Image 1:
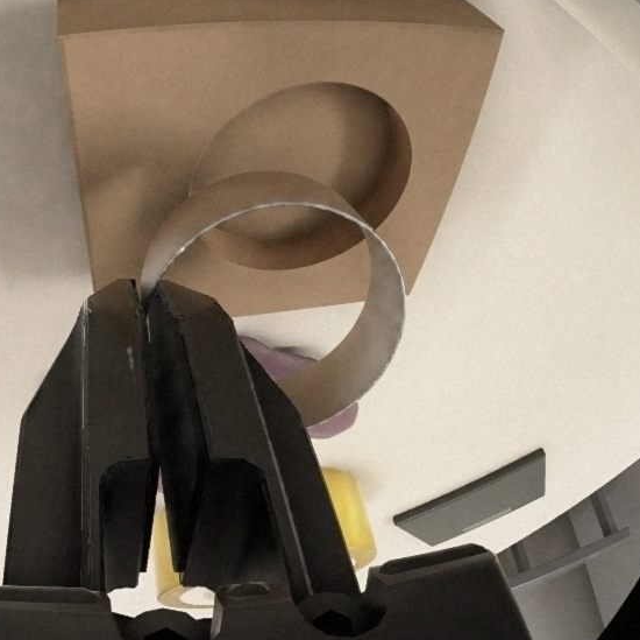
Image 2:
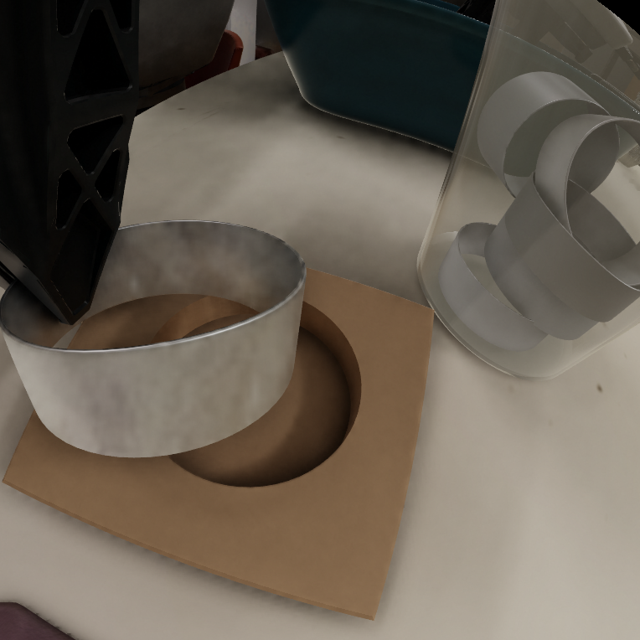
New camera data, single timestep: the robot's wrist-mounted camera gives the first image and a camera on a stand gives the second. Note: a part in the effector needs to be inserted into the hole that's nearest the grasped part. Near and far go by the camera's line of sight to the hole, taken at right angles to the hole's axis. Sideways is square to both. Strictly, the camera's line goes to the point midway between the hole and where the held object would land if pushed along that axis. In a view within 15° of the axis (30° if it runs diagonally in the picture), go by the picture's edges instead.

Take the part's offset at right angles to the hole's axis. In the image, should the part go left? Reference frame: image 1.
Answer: No
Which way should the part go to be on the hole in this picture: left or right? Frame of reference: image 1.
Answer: right
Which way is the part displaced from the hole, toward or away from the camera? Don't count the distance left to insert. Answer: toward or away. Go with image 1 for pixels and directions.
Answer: away
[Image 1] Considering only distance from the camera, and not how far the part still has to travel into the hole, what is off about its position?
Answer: It is too far from the camera
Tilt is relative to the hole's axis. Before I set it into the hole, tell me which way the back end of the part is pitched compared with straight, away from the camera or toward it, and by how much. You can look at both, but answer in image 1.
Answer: Toward the camera by 22°
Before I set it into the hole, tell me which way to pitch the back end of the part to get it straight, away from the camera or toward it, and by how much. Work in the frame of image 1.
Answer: Away from the camera by 22°
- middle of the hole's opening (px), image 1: (305, 187)
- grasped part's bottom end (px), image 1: (261, 287)
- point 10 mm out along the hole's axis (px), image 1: (320, 219)
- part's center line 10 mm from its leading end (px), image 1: (271, 312)
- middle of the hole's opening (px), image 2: (249, 374)
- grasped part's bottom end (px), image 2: (159, 353)
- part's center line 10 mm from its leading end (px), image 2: (152, 303)
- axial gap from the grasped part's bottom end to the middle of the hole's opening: 17.3 mm
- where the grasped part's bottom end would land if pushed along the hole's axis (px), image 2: (176, 395)
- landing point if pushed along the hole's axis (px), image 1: (241, 227)
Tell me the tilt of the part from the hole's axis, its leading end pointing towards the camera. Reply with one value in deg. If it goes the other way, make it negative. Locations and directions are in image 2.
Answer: 21
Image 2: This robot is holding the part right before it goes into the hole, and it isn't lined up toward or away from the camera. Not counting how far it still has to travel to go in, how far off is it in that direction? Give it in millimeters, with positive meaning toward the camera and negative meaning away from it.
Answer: +1.5 mm
